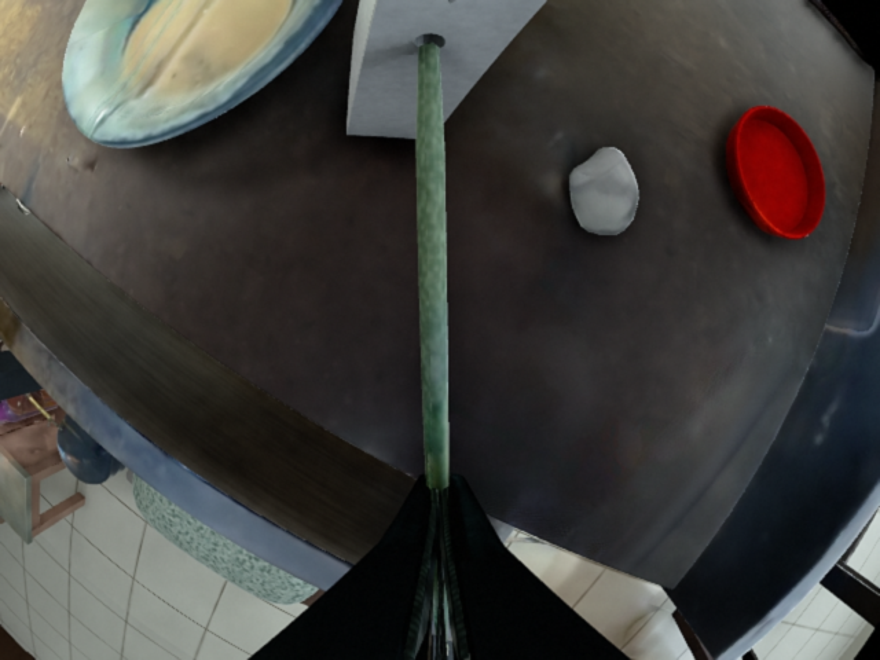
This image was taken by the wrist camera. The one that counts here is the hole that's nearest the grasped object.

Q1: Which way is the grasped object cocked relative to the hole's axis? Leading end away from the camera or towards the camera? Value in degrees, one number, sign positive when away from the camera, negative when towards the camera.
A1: -9

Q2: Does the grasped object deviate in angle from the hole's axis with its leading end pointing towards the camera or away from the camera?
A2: Towards

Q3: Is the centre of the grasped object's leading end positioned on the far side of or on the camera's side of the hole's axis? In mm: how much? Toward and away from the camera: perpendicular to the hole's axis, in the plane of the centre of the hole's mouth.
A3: 0.3 mm to the far side

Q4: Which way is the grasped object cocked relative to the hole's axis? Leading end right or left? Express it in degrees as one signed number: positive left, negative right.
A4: 1

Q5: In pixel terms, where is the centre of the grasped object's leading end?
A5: [428, 43]

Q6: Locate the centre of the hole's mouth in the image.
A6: [430, 41]

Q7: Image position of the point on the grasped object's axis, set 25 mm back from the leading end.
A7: [430, 168]

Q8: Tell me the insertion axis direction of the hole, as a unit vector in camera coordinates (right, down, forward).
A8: [0.00, -1.00, -0.08]

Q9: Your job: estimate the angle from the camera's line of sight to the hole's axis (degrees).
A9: 56

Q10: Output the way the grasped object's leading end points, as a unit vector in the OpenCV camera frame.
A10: [-0.02, -0.97, -0.25]

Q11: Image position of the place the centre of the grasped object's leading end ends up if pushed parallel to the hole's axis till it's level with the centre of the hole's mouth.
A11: [428, 42]

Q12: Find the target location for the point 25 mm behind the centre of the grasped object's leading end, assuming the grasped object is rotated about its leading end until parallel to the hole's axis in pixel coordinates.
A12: [427, 163]
